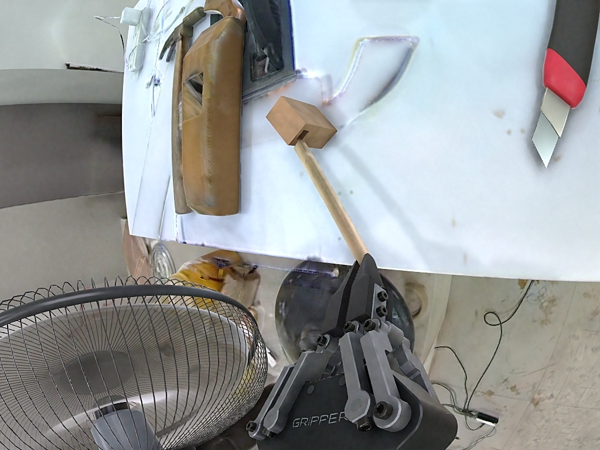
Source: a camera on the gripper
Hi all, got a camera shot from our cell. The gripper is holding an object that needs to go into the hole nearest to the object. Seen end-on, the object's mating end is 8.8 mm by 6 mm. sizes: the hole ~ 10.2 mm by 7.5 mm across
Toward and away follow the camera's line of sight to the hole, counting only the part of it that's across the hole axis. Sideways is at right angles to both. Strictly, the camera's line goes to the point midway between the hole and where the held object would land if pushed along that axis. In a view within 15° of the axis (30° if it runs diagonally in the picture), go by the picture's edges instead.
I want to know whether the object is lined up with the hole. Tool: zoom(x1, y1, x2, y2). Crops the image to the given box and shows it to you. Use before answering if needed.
zoom(250, 90, 350, 190)
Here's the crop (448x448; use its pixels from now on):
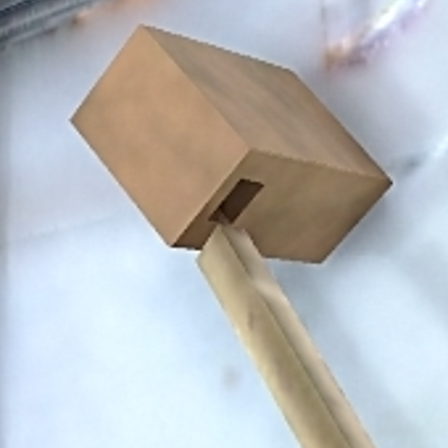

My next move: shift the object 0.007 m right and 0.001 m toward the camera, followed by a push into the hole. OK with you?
No. Swing the object's rear end 6 degrees right and 8 degrees away from the camera, pivoting on its leading end. Roll it 9 degrees clockwise, as seen from its rear end. Then make that move, and push it straight in.

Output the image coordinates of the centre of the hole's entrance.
(236, 201)

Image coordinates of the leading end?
(219, 243)

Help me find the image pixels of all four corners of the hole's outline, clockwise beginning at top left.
(241, 178), (266, 183), (231, 224), (206, 221)

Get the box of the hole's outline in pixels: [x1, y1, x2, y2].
[206, 178, 266, 224]

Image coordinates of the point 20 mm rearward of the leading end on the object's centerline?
(268, 327)

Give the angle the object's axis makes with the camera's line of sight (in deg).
54

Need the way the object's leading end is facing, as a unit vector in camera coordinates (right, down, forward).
[-0.41, -0.83, 0.37]

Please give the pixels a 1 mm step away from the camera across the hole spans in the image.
2.8

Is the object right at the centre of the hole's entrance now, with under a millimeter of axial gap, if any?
No

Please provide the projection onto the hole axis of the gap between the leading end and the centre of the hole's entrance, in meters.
0.004

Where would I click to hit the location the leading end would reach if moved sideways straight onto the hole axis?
(248, 216)

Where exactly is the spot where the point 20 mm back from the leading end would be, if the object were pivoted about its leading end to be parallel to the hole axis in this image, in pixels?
(283, 325)

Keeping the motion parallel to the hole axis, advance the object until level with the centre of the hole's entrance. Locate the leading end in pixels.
(207, 229)
